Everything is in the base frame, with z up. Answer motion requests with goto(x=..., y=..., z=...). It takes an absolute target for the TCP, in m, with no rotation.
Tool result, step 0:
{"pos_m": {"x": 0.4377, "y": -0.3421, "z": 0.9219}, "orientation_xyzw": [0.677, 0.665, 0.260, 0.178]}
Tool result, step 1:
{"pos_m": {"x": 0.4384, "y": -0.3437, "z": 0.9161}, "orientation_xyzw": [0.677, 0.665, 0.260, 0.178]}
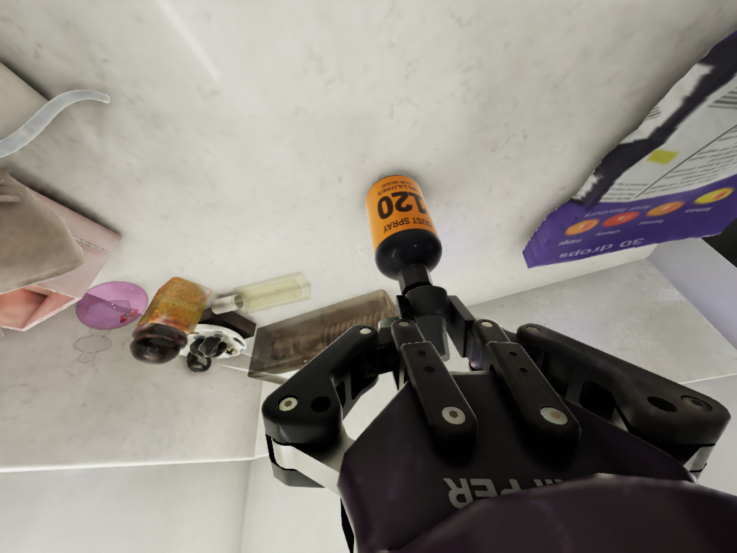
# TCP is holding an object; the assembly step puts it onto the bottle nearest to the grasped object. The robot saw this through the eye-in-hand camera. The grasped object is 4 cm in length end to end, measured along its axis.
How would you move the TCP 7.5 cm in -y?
goto(x=0.4384, y=-0.4187, z=0.9161)
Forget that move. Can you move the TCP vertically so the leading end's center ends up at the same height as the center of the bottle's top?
goto(x=0.4384, y=-0.3437, z=0.9131)
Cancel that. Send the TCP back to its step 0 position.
goto(x=0.4377, y=-0.3421, z=0.9219)
